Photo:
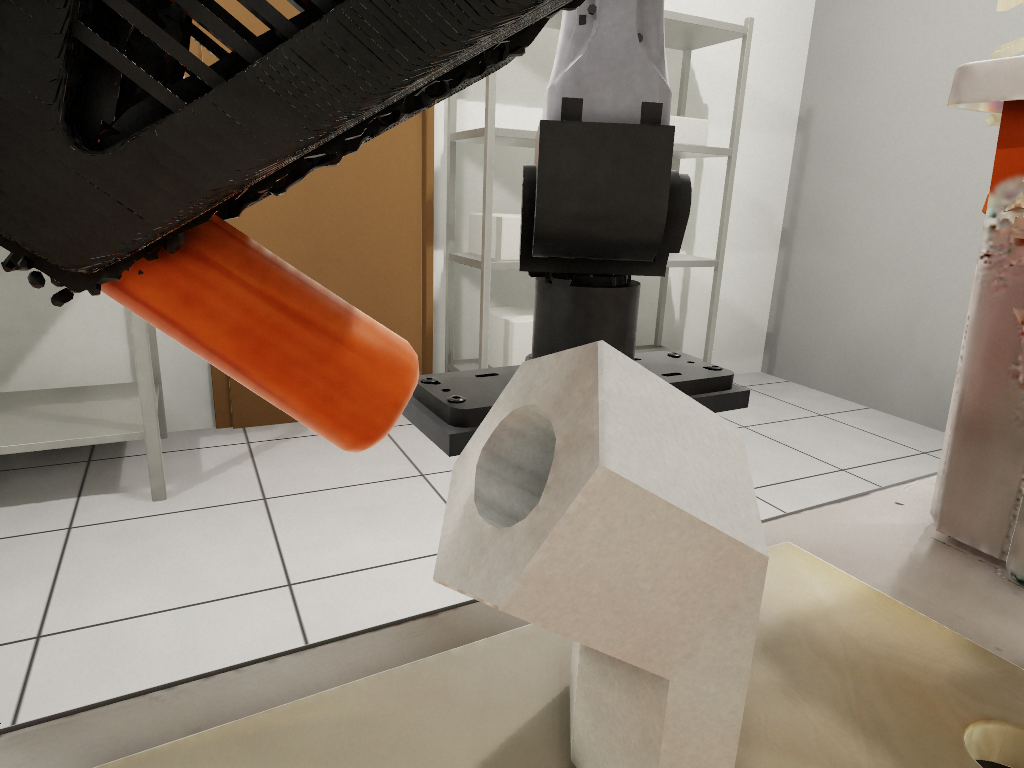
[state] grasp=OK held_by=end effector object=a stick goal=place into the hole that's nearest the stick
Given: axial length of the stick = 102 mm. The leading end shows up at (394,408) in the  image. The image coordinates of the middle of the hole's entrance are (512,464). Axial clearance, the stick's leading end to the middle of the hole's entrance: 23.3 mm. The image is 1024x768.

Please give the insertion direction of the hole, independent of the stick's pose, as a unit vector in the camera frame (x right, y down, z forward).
[0.80, 0.46, 0.38]
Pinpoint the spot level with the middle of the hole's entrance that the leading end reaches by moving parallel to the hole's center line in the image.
(511,467)
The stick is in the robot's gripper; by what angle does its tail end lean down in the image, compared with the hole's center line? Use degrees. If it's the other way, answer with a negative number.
-6.1
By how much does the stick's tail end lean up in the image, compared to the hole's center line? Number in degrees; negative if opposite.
6.1
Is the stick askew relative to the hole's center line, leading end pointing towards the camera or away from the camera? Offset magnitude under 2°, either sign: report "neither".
neither
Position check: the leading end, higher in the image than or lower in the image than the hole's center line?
Lower
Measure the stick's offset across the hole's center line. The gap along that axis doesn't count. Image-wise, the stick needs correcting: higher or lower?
Higher
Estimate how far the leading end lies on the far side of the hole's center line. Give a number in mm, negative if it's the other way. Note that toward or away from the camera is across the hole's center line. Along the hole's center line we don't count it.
-0.3
